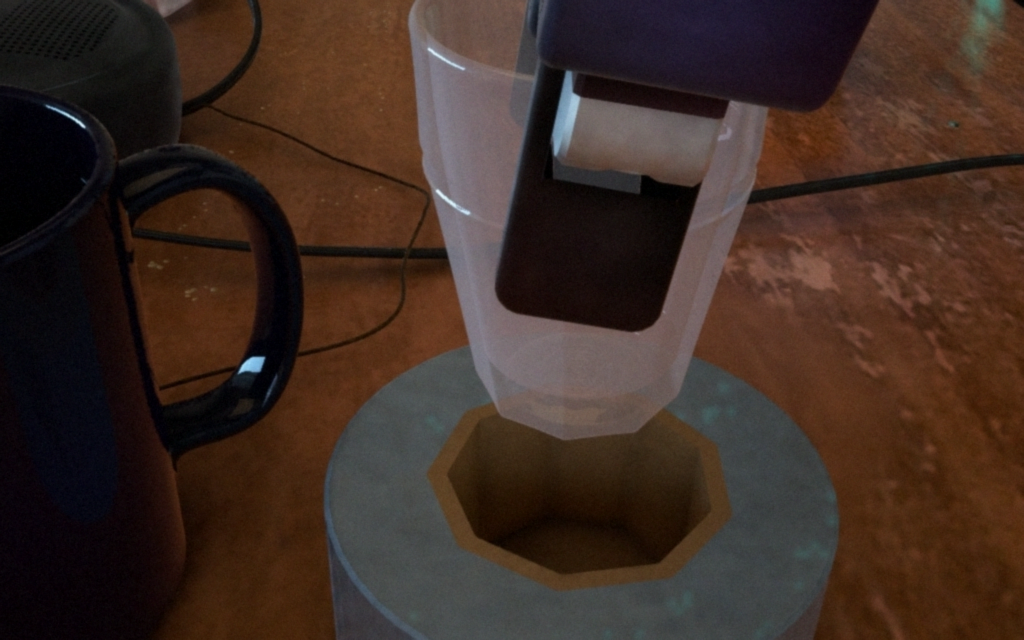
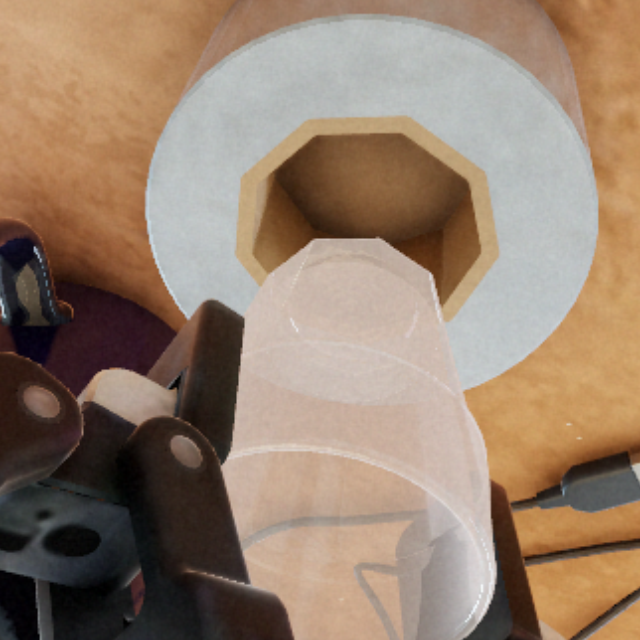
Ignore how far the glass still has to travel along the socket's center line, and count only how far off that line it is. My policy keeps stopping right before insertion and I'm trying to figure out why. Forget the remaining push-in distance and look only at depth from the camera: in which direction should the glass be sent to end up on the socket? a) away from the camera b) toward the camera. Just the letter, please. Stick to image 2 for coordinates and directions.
b
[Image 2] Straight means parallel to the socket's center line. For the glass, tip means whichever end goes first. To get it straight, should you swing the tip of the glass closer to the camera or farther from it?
farther
